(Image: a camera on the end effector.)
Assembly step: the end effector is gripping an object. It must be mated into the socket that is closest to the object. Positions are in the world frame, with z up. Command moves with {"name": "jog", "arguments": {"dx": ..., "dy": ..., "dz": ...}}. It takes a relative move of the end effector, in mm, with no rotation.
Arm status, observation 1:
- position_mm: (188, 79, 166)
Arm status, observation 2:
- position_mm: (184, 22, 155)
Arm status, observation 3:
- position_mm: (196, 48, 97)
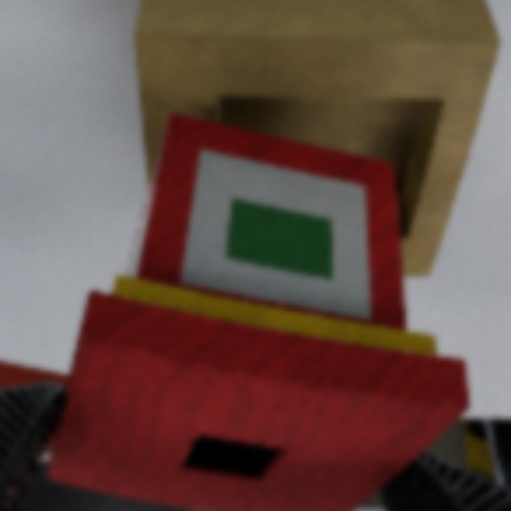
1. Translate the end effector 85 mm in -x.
{"name": "jog", "arguments": {"dx": -85, "dy": 0, "dz": 0}}
